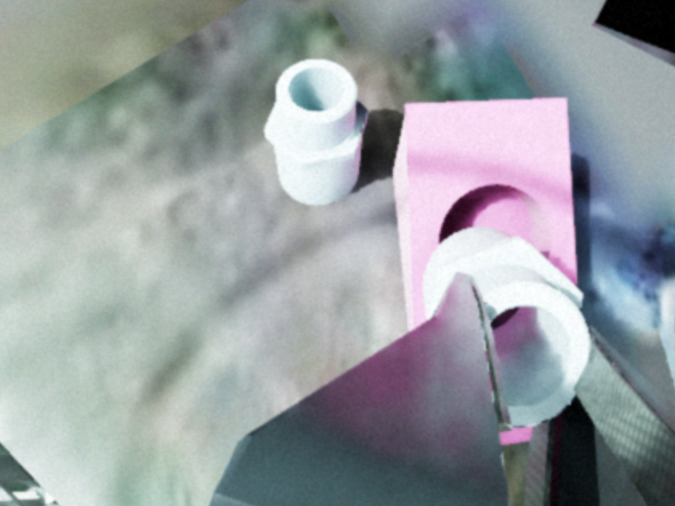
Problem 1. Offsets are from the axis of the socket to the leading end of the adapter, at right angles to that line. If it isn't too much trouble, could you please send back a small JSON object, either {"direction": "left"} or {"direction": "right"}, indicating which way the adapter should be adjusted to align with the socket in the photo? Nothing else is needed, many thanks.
{"direction": "right"}

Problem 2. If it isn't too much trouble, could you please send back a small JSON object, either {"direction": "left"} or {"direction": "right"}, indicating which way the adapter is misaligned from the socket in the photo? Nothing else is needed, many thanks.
{"direction": "left"}

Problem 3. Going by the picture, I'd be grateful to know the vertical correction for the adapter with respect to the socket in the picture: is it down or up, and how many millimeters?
Up, 11 mm
